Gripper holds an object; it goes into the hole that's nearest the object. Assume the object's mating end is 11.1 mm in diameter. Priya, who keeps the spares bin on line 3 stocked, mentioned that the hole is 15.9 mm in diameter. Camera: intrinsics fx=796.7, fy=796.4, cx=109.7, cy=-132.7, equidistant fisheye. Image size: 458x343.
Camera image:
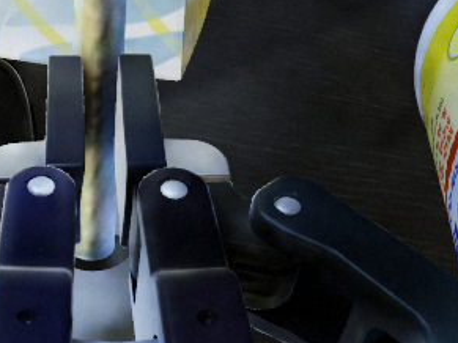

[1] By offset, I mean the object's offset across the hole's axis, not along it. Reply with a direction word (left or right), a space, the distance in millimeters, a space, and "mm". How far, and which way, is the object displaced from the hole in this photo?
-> left 2 mm

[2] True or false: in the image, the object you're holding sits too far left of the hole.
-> True

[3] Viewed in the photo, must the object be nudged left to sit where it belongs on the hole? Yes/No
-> No

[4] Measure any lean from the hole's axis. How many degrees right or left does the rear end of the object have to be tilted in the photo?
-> 10° left.

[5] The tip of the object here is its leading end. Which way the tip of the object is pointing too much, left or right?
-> It points too much to the left.
